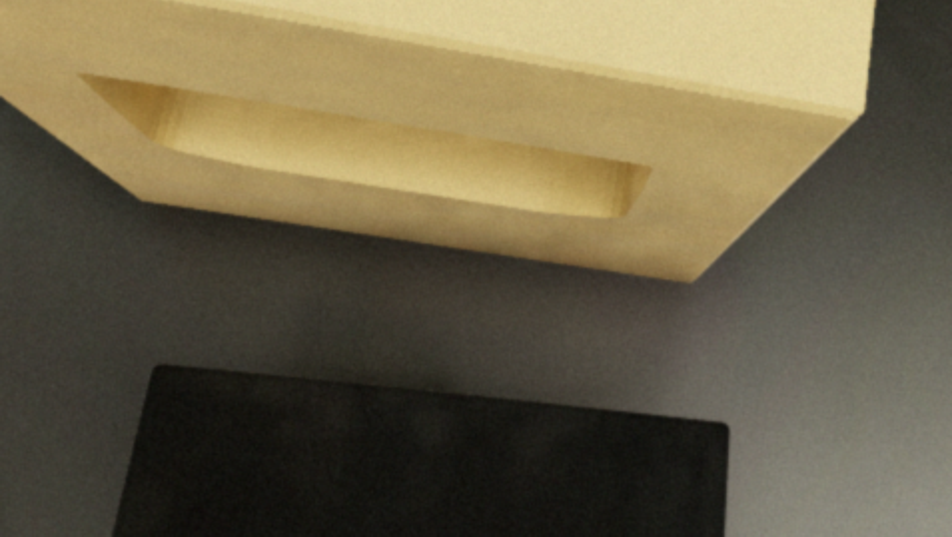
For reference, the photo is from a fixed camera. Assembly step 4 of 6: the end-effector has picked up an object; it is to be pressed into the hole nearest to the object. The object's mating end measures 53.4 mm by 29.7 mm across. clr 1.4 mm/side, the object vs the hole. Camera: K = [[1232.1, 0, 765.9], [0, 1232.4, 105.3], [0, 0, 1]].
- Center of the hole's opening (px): (388, 158)
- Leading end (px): (448, 413)
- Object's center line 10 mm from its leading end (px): (434, 513)
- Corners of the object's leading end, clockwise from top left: (150, 359), (733, 414), (667, 452), (190, 411)
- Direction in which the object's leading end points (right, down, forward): [0.04, -0.92, 0.40]
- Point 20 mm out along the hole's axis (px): (348, 339)
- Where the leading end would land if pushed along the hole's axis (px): (495, 169)
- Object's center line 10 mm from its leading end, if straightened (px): (429, 513)

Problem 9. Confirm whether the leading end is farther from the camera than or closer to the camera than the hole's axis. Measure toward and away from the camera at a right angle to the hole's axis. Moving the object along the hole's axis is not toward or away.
Closer

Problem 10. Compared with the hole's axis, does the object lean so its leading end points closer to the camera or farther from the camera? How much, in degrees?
Farther, 7°

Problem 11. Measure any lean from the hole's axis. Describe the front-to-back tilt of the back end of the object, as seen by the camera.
Leaning toward the camera

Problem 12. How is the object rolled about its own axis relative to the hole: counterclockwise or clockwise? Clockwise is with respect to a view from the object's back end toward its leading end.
Clockwise

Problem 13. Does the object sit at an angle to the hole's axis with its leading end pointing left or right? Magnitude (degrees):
Left, 2°

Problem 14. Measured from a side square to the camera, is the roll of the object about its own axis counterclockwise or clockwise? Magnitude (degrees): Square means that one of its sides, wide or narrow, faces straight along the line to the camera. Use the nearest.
Clockwise, 2°
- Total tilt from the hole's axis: 7°
